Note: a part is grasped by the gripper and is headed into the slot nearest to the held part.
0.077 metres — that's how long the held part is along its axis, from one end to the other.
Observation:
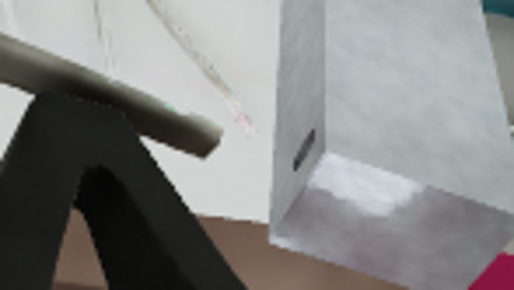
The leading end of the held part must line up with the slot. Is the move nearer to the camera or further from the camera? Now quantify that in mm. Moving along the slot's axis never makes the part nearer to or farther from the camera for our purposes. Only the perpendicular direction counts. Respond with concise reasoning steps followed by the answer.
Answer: Leading end at (219, 144), slot at (304, 150)
Gap along the axis ≈ 15.0 mm
Pushed straight in, it lands at (307, 174)
Its miss has a component of 10.1 px nearer to the camera
Scale that way ≈ 1.74 px/mm
Offset = 10.1 / 1.74 = 5.8 mm
Answer: 5.8 mm further
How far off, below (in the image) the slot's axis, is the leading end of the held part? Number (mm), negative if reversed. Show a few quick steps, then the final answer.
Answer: Leading end at (219, 144), slot at (304, 150)
Gap along the axis ≈ 15.0 mm
Pushed straight in, it lands at (307, 174)
Its miss has a component of 21.5 px toward the bottom of the picture
Scale that way ≈ 6.2 px/mm
Offset = 21.5 / 6.2 = 3.5 mm
Answer: +3.5
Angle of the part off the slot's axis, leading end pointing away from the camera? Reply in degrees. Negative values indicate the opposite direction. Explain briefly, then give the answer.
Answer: If it were straight, the part would be seen about 79° from end-on
It's seen about 75° from end-on
Its tail end leans 79 - 75 = 4° nearer to the camera, so its leading end points further from the camera
Answer: +4
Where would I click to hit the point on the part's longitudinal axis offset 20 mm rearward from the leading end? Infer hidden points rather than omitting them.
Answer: (101, 101)
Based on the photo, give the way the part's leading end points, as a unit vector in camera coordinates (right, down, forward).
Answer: [0.92, 0.36, 0.17]
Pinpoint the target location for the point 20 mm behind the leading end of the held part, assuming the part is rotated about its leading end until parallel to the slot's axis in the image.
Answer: (99, 104)
